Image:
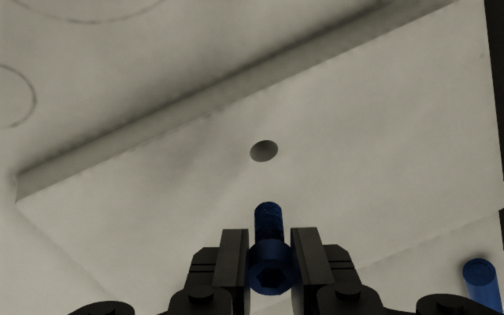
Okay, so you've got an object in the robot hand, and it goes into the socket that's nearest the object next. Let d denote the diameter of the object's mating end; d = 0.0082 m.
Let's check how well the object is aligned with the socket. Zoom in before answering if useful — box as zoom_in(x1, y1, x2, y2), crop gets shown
zoom_in(160, 105, 370, 315)
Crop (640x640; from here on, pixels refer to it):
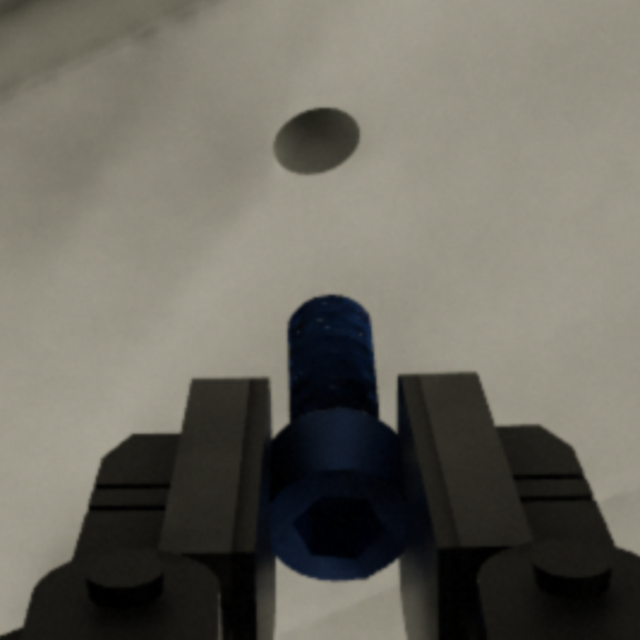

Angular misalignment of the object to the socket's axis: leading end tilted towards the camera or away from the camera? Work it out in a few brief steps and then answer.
If it were straight, the object would be seen about 50° from end-on
It's seen about 36° from end-on
Its back end leans 50 - 36 = 14° towards the camera, so its leading end points away from the camera
Answer: Away

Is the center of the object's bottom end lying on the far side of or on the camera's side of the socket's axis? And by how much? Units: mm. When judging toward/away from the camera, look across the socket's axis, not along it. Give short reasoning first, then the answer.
Leading end at [329, 325], socket at [316, 142]
Gap along the axis ≈ 20.6 mm
Pushed straight in, it lands at [283, 183]
Its miss has a component of 28.2 px away from the camera
Scale that way ≈ 6.83 px/mm
Offset = 28.2 / 6.83 = 4.1 mm
Answer: 4.1 mm to the far side

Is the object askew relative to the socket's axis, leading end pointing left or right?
Right
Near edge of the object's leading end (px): [319, 292]
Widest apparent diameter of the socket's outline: 85 px
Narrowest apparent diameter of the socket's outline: 61 px
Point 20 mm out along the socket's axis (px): [364, 279]
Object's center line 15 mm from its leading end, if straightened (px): [367, 445]
